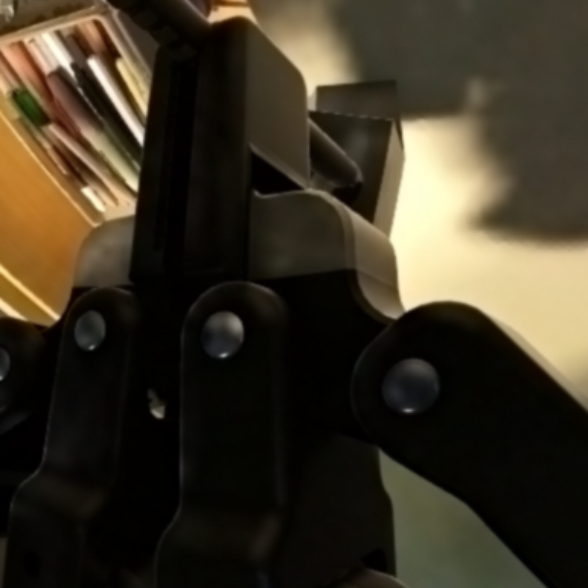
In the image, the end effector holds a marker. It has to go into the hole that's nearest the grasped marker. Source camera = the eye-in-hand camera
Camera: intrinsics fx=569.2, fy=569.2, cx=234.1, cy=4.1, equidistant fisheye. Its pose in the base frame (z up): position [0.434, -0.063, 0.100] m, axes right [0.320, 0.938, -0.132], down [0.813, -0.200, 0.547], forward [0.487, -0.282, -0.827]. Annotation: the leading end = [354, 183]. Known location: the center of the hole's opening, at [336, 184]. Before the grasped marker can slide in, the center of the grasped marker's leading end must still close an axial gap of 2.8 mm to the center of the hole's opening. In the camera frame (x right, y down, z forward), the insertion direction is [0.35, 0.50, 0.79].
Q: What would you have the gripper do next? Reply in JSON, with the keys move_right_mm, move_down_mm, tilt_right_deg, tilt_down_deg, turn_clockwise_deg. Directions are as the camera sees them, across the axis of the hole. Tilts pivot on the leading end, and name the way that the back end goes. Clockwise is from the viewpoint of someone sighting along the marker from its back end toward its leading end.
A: {"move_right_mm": -4.6, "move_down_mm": -1.1, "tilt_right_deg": 12, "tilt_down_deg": 8, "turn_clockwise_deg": 0}
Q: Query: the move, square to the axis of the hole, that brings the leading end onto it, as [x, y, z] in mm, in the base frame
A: [-0.5, -4.6, -1.1]
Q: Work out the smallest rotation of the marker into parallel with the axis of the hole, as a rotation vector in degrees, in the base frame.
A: [-5, 8, -11]
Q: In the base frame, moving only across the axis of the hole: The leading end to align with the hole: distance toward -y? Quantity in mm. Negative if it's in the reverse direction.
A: 4.6
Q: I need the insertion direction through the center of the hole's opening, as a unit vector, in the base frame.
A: [0.91, 0.00, -0.42]
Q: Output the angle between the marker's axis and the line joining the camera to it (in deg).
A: 30
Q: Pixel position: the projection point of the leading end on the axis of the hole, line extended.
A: [333, 181]
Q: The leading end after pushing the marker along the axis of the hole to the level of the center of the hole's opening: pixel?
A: [356, 186]
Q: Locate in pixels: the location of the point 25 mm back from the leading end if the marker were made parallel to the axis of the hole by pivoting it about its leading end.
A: [332, 153]
